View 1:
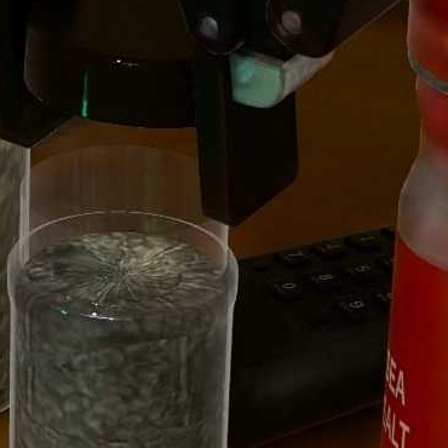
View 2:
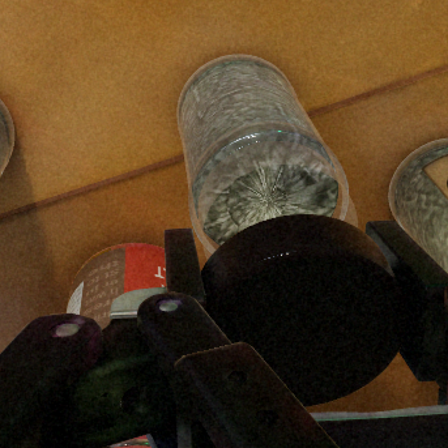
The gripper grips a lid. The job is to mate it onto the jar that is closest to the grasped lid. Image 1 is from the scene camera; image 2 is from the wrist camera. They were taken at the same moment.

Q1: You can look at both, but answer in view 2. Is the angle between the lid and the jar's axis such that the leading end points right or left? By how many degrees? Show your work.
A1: Leading end at (291, 295)
10 mm back along its center line: (301, 326)
If it were straight, that would be at (301, 323)
The difference has a component of 1.1 px left
At about 4.69 px/mm, that's 1.1 / 4.69 = 0.2 mm
Its rear end leans asin(0.2 / 10) = 1° that way, so its leading end points right
Final answer: 1 deg right
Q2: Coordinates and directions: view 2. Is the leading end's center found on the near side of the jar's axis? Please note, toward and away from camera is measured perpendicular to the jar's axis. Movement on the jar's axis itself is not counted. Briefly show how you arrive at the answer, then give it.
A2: View 2: leading end at (291, 295), jar at (270, 206)
View 1: leading end at (143, 84), jar at (123, 258)
Let g be the gap along the axis, d the offset away from view 2's camera, and s the offset to the right in view 2
s ≈ -2.2 mm
In view 2 it looks 20.5 mm out along the axis: 0.52 g + 0.86 d + 0.01 s = 20.5
In view 1 it looks 32.5 mm out along the axis: 0.89 g + 0.43 d + 0.16 s = 32.5
Solving: g = 35.9 mm, d = 2.2 mm
Final answer: No
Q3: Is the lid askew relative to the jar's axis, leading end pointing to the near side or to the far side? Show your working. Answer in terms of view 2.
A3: If it were straight, the lid would be seen about 38° from end-on
It's seen about 42° from end-on
Its rear end leans 42 - 38 = 4° to the far side, so its leading end points to the near side
Final answer: Near side
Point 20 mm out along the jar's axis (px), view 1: (125, 163)
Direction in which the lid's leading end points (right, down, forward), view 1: [-0.07, 0.92, 0.39]
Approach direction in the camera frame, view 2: [-0.05, -0.41, 0.91]
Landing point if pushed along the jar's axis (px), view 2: (265, 216)
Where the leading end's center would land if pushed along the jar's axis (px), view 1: (138, 254)
